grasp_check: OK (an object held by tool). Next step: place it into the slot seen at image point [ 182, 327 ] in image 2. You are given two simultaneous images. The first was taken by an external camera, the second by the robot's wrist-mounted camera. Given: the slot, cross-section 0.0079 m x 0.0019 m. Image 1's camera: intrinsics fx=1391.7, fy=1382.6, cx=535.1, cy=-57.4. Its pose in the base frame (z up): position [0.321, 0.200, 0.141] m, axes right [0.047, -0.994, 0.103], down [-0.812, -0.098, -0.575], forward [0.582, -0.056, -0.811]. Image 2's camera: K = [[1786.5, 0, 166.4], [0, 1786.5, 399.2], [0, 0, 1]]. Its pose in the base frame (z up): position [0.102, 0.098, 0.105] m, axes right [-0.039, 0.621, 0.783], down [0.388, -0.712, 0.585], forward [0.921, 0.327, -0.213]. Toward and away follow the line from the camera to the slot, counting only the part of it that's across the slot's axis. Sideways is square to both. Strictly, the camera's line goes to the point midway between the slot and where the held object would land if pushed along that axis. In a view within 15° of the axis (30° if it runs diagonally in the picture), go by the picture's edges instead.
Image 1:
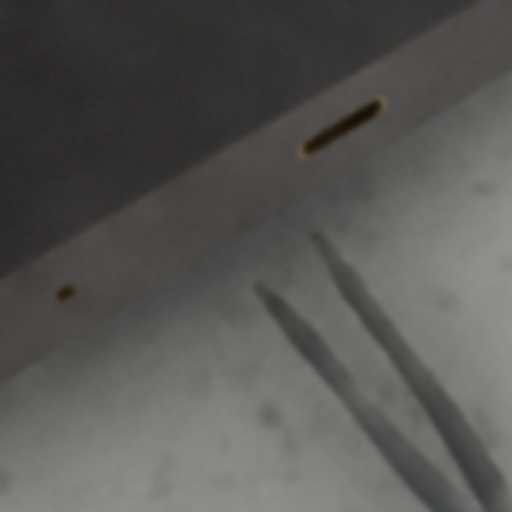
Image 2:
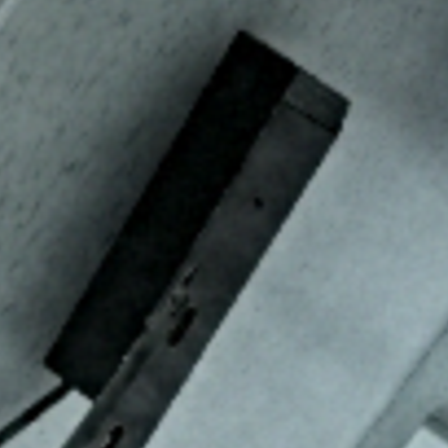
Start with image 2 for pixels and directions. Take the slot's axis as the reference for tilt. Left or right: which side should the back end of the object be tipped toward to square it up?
Right
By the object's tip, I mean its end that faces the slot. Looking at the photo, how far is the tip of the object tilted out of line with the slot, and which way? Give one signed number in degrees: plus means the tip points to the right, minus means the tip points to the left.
1.7°
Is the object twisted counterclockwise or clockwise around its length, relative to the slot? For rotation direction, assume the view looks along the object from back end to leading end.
Counterclockwise
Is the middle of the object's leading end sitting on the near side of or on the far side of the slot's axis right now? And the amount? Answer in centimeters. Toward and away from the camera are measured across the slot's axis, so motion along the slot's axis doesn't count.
Near side, 1.0 cm
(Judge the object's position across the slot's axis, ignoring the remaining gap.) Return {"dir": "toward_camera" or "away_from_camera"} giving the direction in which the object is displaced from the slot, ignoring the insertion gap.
{"dir": "toward_camera"}
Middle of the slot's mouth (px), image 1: [342, 127]
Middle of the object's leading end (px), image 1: [286, 259]
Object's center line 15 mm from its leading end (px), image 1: [391, 393]
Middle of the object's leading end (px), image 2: [192, 281]
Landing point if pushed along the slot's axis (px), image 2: [197, 271]
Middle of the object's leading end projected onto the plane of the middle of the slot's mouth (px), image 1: [247, 208]
